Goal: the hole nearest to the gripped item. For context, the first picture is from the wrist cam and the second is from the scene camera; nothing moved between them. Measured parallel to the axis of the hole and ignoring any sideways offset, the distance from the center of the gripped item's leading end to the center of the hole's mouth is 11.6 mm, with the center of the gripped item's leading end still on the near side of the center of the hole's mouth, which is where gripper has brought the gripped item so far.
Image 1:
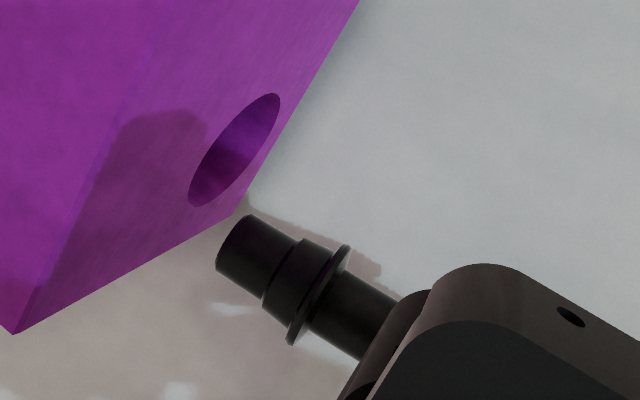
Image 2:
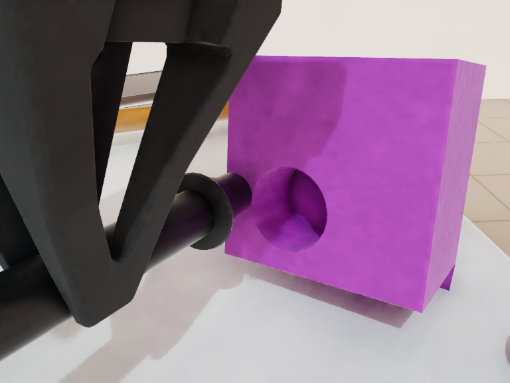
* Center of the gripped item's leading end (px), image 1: (232, 241)
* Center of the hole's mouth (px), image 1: (235, 151)
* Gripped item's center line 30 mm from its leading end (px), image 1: (347, 312)
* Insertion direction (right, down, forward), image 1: [-0.78, -0.60, 0.16]
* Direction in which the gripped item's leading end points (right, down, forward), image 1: [-0.85, -0.50, 0.14]
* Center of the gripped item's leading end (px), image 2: (234, 192)
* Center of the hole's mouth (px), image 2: (287, 209)
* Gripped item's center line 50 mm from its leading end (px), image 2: (138, 243)
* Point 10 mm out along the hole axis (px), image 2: (272, 216)
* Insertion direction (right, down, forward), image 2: [0.56, -0.18, 0.81]
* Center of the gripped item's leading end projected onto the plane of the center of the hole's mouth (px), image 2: (252, 187)
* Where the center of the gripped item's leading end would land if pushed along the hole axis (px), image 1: (192, 209)
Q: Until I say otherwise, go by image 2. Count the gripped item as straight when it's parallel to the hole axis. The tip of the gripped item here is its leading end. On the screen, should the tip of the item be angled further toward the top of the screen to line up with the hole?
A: No
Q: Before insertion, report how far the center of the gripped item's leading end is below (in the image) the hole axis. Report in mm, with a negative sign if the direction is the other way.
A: -12.2
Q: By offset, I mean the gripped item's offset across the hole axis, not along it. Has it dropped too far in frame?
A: No
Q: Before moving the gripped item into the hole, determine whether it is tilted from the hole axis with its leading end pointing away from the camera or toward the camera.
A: Away
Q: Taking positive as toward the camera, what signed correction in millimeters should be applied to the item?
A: +11.0 mm
